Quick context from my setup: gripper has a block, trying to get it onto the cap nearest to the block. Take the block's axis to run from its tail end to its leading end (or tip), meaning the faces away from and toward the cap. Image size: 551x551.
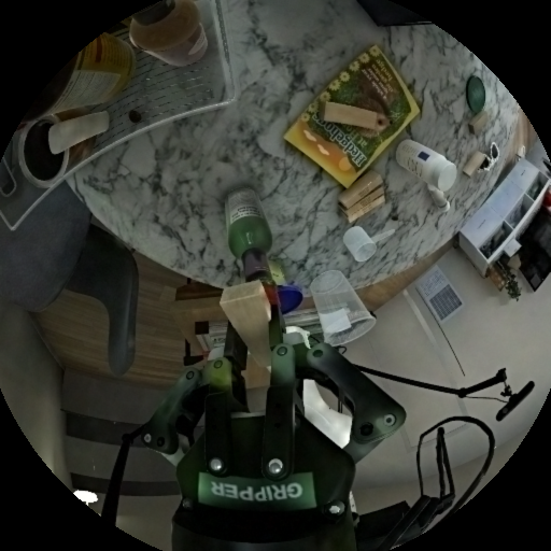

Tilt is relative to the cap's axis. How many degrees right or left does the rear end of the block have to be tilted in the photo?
9° right.
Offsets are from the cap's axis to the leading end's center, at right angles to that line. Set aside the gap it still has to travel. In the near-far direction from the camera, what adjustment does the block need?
Move it farther from the camera.
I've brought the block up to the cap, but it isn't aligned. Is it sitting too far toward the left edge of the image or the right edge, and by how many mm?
The left edge, 7.3 mm
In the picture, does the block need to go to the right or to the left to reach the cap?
It needs to go to the right.
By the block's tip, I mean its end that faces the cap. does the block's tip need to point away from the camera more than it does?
no
